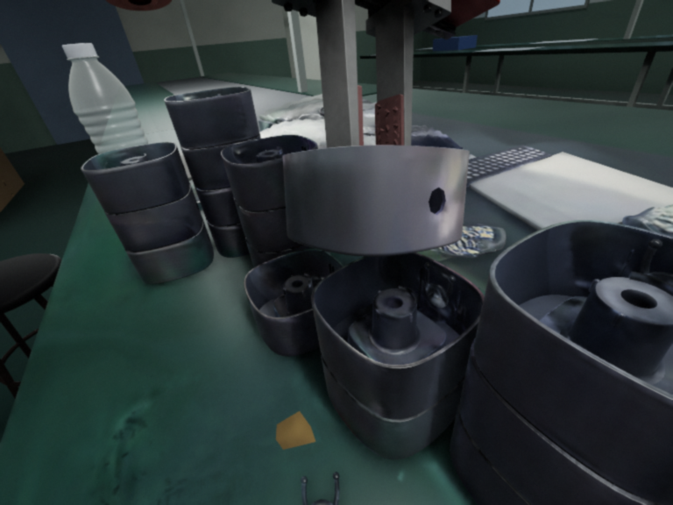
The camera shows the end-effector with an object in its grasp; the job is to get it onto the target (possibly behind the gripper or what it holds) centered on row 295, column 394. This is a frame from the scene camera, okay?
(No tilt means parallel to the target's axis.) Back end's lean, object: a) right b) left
a
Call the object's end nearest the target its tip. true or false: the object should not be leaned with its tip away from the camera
false
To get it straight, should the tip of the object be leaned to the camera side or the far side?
Lean it 21° to the far side.
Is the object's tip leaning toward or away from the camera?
It's leaning toward the camera.
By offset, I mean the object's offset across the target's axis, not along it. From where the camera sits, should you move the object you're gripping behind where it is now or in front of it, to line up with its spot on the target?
In front
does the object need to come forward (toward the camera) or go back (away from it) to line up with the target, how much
forward, 15 mm
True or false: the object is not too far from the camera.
False
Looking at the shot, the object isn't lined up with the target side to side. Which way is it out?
Left
